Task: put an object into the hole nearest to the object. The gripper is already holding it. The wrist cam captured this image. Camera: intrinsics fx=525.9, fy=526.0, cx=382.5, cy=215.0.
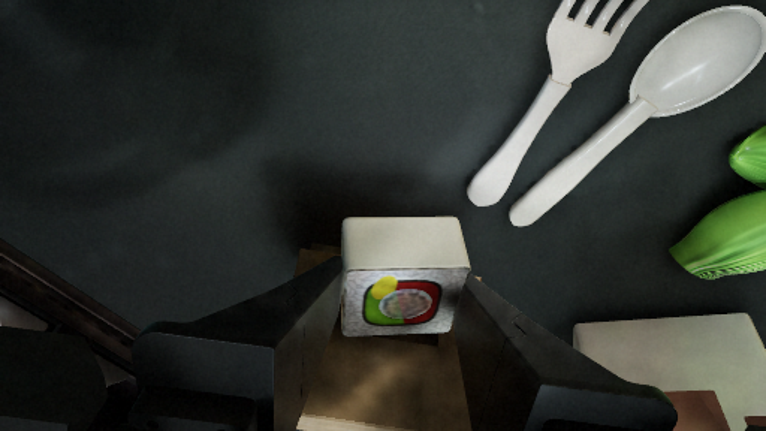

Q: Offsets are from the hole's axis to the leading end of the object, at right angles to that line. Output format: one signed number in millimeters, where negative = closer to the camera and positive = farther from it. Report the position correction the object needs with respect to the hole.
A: 2.6
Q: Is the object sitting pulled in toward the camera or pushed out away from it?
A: Pulled in toward the camera, 2.6 mm.
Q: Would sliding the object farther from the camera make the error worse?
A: No
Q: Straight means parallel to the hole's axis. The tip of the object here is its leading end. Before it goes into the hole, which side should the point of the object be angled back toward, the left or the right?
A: It should be angled back toward the left.
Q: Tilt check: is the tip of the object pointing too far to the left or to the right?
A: right
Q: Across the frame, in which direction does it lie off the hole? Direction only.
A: left
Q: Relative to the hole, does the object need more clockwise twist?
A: Yes.
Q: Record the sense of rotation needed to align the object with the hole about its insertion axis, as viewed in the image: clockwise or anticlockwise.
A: clockwise
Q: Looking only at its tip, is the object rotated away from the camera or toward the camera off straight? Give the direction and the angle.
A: Toward the camera, 12°
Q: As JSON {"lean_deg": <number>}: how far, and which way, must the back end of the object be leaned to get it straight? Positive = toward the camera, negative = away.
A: {"lean_deg": 12}
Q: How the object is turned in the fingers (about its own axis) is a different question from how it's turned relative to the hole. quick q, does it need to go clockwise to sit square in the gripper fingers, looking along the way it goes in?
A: yes
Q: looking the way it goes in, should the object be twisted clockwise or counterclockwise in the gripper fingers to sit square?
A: clockwise
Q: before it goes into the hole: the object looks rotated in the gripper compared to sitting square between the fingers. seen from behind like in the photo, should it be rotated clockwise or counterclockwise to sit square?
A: clockwise
